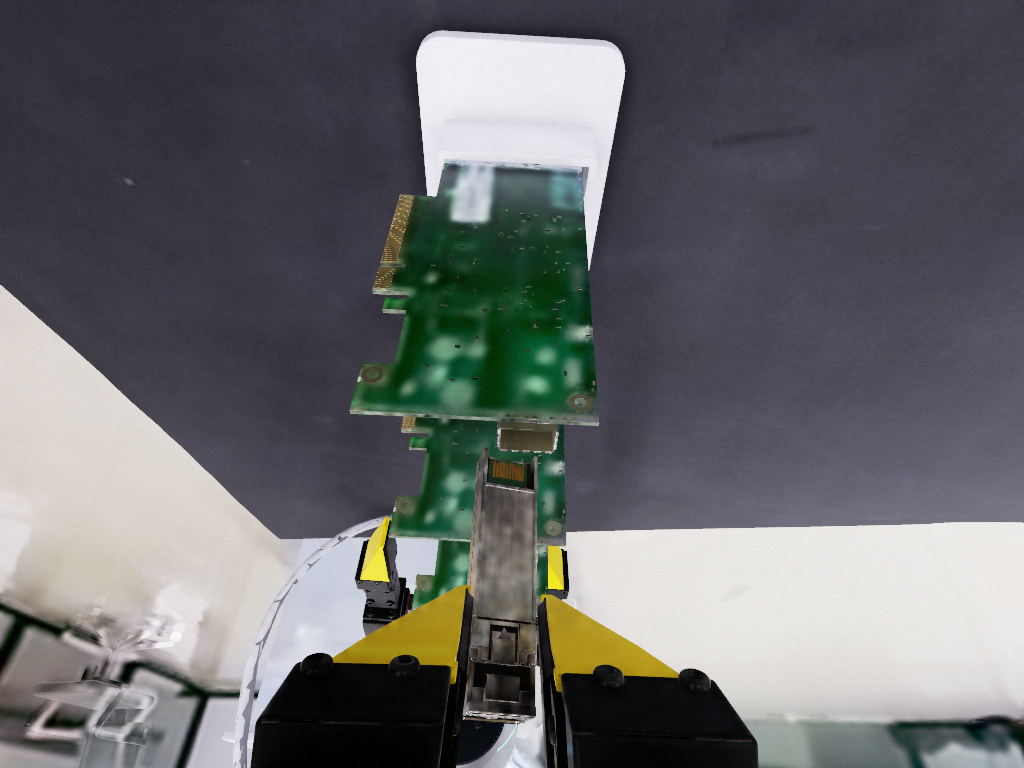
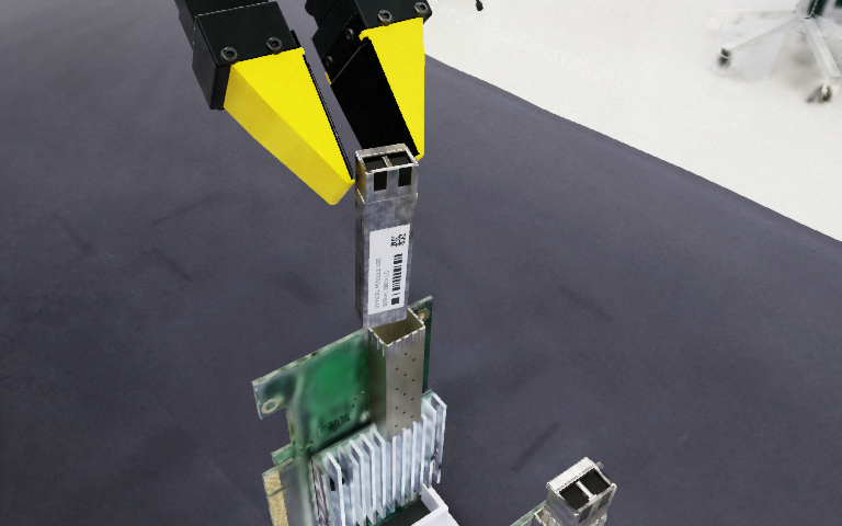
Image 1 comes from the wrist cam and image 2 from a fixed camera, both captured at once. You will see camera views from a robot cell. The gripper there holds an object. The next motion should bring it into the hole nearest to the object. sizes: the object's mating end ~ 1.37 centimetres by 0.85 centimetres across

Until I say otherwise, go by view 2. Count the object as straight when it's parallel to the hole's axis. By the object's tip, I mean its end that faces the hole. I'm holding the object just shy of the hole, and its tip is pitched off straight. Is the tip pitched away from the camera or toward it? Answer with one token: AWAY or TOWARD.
AWAY
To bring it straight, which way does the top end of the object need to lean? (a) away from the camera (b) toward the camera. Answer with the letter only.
a
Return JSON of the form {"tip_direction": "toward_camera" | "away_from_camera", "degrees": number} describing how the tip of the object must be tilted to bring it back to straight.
{"tip_direction": "toward_camera", "degrees": 3}
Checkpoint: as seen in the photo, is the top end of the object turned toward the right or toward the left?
right
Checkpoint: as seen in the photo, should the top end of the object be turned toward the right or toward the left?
left
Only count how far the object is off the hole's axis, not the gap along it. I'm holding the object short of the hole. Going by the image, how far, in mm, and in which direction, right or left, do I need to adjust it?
4.9 mm, right
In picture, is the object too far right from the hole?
No
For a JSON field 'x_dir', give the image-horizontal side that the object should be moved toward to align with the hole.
right
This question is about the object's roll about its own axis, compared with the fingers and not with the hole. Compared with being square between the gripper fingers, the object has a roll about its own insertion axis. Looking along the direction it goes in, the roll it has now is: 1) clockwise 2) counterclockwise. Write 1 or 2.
1
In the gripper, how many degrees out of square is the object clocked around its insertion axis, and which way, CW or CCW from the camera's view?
14° CW
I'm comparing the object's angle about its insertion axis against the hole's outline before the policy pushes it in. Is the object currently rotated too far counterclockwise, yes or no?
No.
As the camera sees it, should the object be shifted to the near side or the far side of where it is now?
the far side
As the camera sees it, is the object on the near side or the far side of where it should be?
the near side
